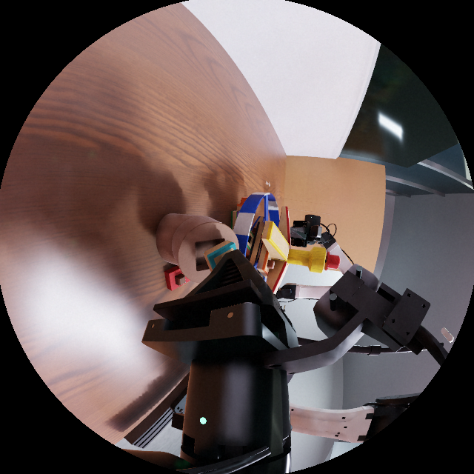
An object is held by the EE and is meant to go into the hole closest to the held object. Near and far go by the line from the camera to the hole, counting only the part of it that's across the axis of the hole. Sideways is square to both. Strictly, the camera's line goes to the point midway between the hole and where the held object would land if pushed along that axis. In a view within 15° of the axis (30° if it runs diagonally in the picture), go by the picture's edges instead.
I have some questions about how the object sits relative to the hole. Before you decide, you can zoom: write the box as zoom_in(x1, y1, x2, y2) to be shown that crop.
zoom_in(170, 210, 270, 310)
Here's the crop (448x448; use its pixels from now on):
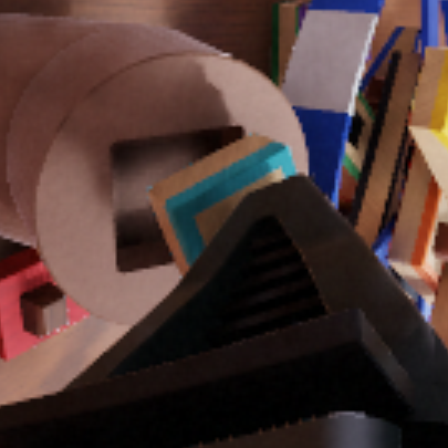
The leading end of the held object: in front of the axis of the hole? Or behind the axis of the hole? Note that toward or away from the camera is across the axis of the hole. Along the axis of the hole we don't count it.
behind
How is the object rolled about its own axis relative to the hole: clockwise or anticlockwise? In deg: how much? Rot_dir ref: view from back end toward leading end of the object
anticlockwise, 18°
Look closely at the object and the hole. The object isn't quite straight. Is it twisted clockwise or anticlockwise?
anticlockwise
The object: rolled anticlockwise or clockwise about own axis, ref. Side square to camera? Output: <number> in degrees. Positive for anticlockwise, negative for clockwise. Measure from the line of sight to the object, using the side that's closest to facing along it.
-32
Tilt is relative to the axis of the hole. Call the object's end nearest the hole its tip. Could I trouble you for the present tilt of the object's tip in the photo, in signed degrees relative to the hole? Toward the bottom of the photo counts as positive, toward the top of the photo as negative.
+5°
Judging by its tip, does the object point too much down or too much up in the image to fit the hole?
down
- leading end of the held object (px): [220, 212]
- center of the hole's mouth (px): [180, 199]
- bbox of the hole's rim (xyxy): [110, 124, 244, 274]
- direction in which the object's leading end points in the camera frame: [-0.55, -0.20, 0.81]
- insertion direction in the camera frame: [-0.51, -0.28, 0.81]
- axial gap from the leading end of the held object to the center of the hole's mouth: 8.2 mm
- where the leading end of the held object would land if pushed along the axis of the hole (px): [207, 200]
